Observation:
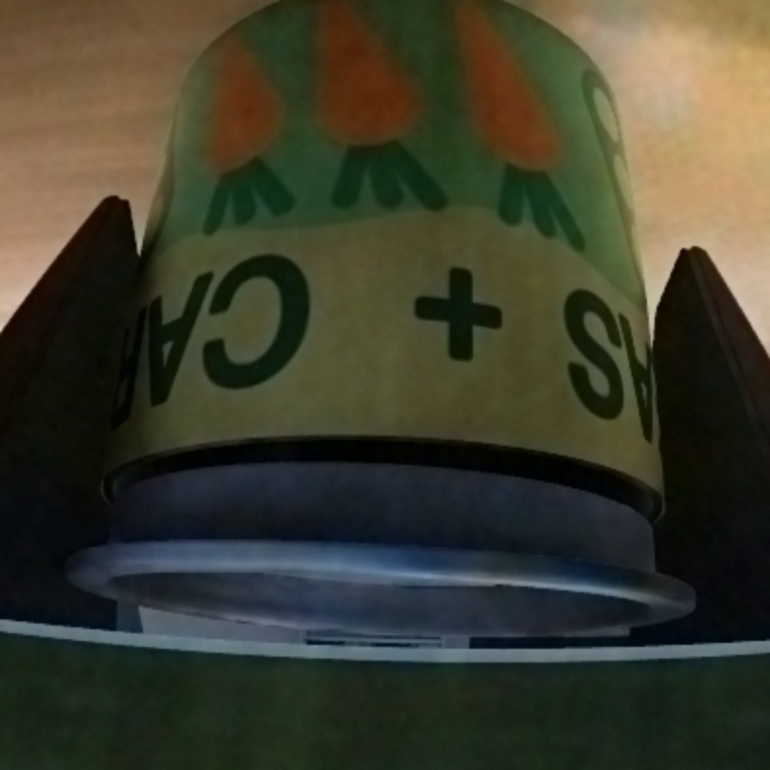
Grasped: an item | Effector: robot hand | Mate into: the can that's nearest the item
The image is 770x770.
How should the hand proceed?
Shift the item 0.4 cm away from the camera. Then guide it straight in.
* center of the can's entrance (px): [382, 523]
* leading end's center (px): [382, 537]
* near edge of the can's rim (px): [384, 440]
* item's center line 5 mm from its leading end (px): [380, 581]
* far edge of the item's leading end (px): [381, 574]
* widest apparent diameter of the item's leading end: 537 px
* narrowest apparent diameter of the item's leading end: 113 px
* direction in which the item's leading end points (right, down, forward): [0.04, -0.95, 0.32]
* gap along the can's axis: 0.2 cm
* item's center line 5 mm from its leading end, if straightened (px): [381, 581]
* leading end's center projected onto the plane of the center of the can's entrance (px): [383, 515]
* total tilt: 1°
